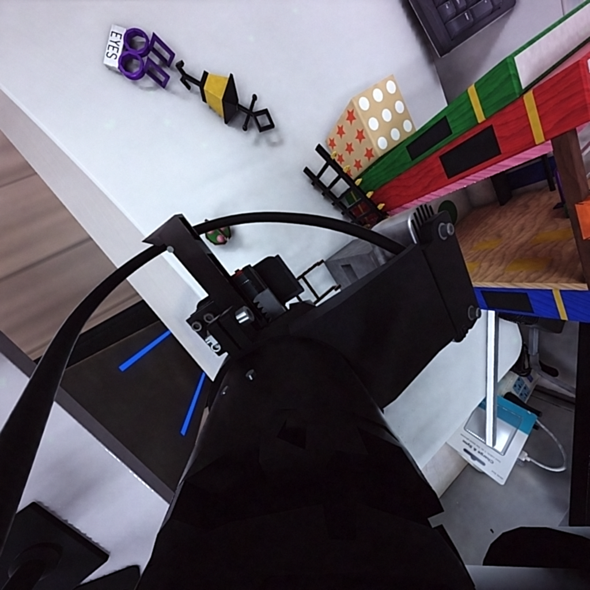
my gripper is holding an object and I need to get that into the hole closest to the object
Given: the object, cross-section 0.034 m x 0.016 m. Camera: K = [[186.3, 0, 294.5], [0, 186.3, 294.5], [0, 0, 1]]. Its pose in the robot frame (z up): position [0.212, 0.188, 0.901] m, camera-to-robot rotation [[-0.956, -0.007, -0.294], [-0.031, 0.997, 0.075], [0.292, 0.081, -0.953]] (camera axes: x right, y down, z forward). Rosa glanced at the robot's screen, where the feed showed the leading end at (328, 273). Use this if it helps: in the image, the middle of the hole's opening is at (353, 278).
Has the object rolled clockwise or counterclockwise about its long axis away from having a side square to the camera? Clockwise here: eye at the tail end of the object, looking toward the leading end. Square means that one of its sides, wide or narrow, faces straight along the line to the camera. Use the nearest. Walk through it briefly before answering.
Across its leading end, its midline runs from (319, 260) to (337, 287)
Square to the camera, that would run from (318, 261) to (339, 286)
So it's rolled about 11° clockwise
Answer: clockwise
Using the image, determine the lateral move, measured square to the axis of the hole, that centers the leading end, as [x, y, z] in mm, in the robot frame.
[-12.0, 16.0, 3.2]
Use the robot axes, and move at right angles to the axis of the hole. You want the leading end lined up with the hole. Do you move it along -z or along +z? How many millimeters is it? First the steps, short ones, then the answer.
Move down in the image ≈ 20.0 mm, along [-0.57, 0.76, 0.31]
Move farther from the camera ≈ 3.3 mm, along [-0.19, 0.25, -0.95]
z: 20.0 × 0.31 + 3.3 × -0.95 = 3.1 mm
Answer: +z, 3.1 mm
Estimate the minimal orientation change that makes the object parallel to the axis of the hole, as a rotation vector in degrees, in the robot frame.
[-3, 4, -1]
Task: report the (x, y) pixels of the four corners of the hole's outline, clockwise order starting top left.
(340, 265), (350, 264), (366, 293), (356, 291)
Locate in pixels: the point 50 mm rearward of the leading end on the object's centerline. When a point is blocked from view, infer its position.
(292, 303)
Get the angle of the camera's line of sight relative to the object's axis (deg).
63°
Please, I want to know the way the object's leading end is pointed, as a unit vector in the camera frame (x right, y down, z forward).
[0.75, -0.61, 0.26]
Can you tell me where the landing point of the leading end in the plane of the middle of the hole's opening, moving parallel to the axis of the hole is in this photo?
(342, 263)
